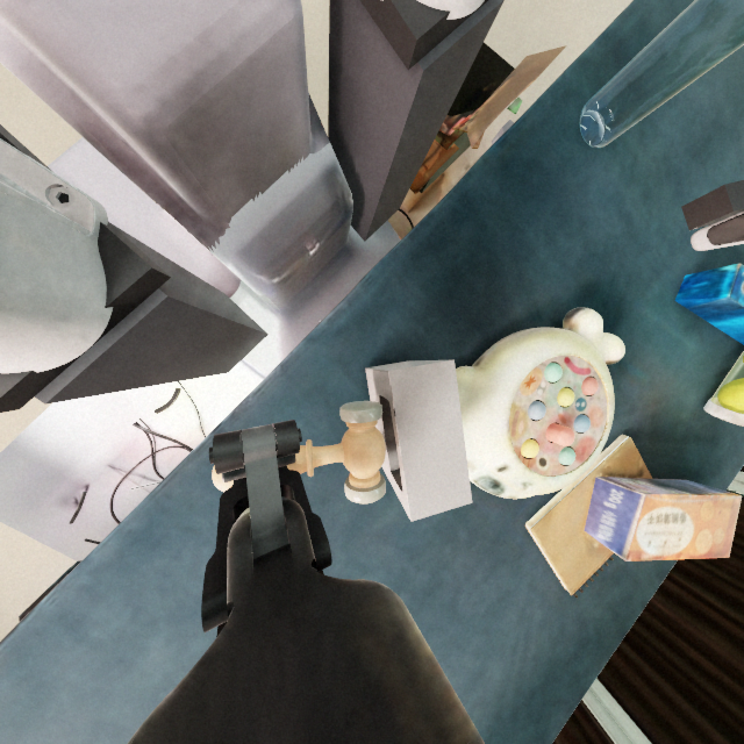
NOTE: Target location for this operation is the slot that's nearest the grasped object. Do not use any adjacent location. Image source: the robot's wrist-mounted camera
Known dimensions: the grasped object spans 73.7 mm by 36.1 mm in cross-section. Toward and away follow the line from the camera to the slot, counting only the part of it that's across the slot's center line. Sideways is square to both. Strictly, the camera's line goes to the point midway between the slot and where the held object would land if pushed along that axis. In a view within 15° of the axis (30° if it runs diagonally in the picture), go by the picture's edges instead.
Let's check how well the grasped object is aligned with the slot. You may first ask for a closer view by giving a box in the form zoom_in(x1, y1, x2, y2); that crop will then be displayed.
zoom_in(170, 310, 490, 630)
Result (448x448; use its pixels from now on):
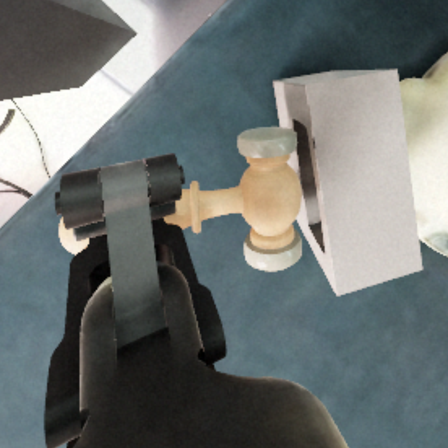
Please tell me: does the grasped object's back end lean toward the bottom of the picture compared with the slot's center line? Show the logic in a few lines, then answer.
Leading end at (299, 189)
50 mm back along its center line: (213, 203)
If it were straight, that would be at (214, 209)
The difference has a component of 6.1 px toward the top of the picture
At about 1.91 px/mm, that's 6.1 / 1.91 = 3.2 mm
Its back end leans asin(3.2 / 50) = 4° that way, so its leading end points toward the bottom of the picture
So: No
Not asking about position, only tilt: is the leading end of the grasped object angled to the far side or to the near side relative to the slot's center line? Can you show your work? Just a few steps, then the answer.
If it were straight, the grasped object would be seen about 80° from end-on
It's seen about 73° from end-on
Its back end leans 80 - 73 = 7° to the near side, so its leading end points to the far side
So: Far side
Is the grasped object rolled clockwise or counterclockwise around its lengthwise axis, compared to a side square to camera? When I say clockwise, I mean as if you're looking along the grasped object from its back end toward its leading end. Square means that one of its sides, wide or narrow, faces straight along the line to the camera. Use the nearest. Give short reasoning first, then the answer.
Across its leading end, its midline runs from (297, 132) to (302, 245)
Square to the camera, that would run from (290, 132) to (310, 253)
So it's rolled about 23° clockwise
So: Clockwise
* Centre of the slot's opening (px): (307, 182)
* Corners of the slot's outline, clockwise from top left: (291, 117), (307, 126), (326, 259), (308, 227)
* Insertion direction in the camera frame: [0.97, -0.16, 0.19]
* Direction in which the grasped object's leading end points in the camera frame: [0.96, -0.07, 0.27]
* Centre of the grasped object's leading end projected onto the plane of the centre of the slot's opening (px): (309, 187)
